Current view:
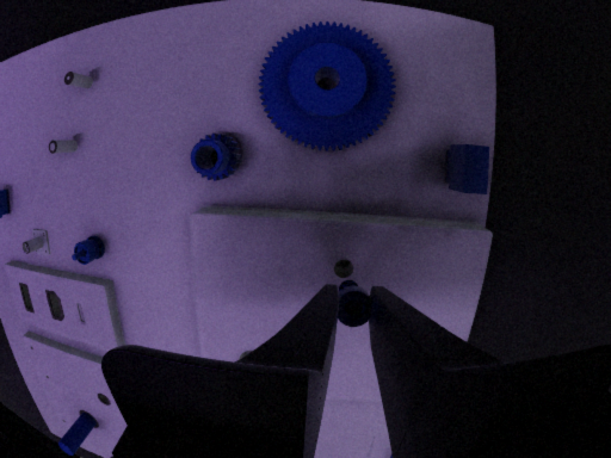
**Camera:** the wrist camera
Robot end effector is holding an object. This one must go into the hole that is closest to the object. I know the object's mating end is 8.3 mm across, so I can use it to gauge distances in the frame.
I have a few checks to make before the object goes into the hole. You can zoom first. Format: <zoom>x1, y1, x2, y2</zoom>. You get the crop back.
<zoom>290, 230, 410, 350</zoom>
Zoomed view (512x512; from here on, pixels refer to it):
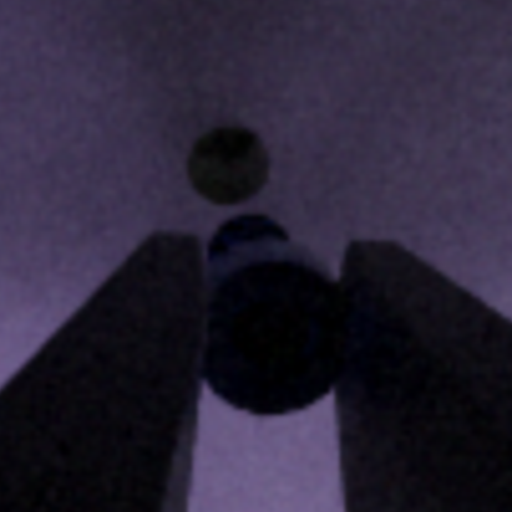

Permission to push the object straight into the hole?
No. Swing the object's rear end 10° to the far side, pivoting on its leading end. Shift the object 3 mm to the near side. Then slide it straight in.
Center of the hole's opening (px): [229, 166]
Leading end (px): [249, 252]
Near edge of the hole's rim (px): [221, 127]
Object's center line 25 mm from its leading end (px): [266, 328]
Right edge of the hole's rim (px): [269, 158]
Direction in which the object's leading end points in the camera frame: [0.08, -0.06, 1.00]
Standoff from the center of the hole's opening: 17 mm
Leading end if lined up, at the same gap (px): [240, 228]
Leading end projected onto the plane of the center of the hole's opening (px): [237, 188]
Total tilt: 10°
